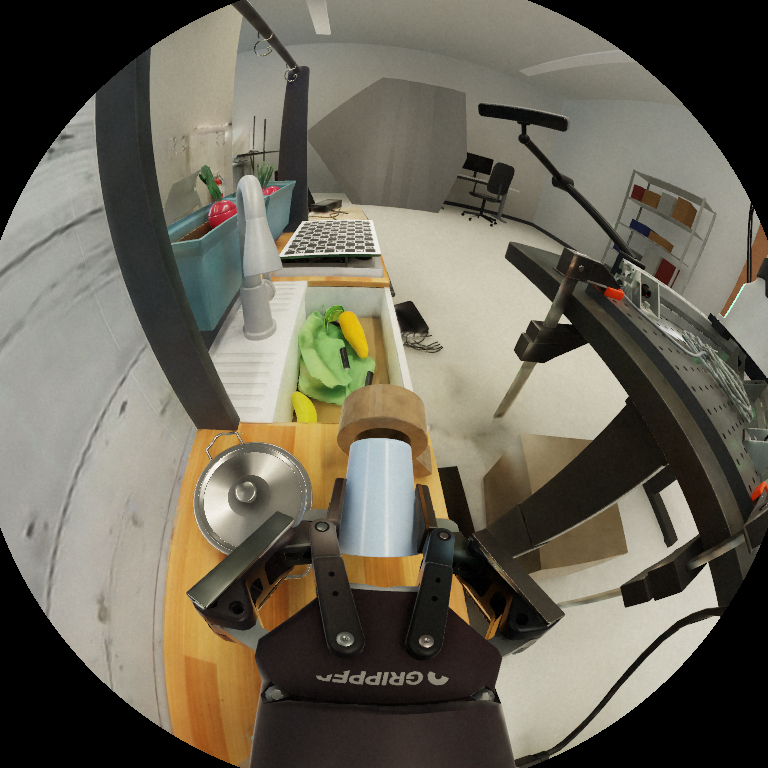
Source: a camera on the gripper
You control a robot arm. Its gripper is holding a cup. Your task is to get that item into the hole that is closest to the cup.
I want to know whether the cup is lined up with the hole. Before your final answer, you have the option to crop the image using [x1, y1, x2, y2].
[270, 320, 560, 610]
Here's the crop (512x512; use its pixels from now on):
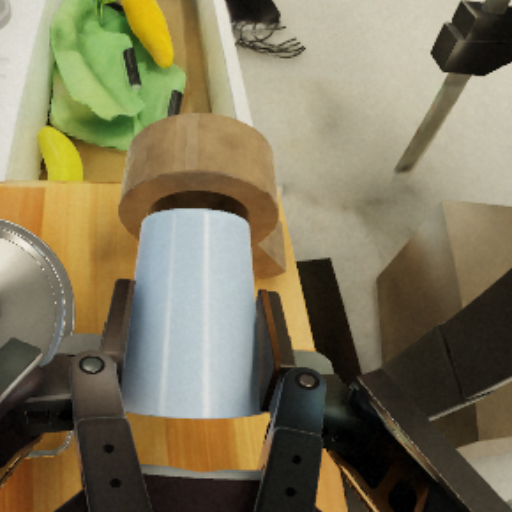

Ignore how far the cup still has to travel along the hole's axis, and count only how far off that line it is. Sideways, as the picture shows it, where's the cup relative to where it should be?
Too far left

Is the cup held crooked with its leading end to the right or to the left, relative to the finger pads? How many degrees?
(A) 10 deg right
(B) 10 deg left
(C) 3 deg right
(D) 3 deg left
D

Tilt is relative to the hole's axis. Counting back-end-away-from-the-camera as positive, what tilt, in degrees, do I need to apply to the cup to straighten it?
-15 degrees

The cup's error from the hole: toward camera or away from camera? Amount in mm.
Toward camera, 27.0 mm.

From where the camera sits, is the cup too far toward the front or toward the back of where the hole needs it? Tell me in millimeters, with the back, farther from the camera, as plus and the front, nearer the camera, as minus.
-27.0 mm

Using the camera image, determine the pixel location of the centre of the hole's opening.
(198, 220)

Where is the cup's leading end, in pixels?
(195, 223)

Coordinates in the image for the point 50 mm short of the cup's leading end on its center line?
(191, 365)

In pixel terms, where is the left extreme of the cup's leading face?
(142, 221)

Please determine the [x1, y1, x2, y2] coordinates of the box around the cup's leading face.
[142, 207, 249, 237]

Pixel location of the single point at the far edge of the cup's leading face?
(195, 237)

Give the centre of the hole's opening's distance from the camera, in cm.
21.1 cm

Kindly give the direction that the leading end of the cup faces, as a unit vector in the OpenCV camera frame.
[0.02, -0.87, 0.49]

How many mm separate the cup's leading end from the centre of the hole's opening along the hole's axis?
18.4 mm

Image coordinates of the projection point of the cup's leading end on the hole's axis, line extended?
(197, 258)

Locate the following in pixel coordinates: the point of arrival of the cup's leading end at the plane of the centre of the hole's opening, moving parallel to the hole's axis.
(196, 182)
